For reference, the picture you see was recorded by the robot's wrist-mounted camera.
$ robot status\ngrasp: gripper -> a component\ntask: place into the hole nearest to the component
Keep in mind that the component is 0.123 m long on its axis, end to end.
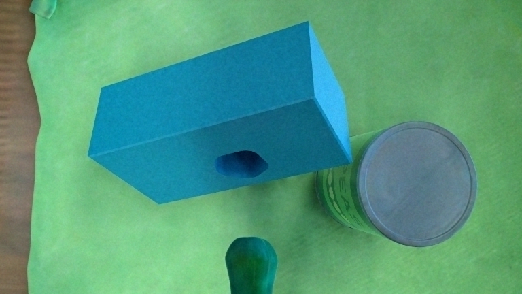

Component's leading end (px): (251, 238)
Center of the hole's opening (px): (241, 165)
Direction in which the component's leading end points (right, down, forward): [0.00, -0.94, 0.34]
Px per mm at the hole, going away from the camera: 1.4
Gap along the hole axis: 24.0 mm
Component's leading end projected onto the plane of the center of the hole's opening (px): (251, 174)
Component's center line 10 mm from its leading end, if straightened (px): (251, 267)

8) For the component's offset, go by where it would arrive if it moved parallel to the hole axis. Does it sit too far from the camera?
Yes.

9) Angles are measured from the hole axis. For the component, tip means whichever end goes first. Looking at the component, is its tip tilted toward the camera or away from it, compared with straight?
toward

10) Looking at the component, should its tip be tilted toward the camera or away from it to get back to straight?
away
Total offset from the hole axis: 7.4 mm
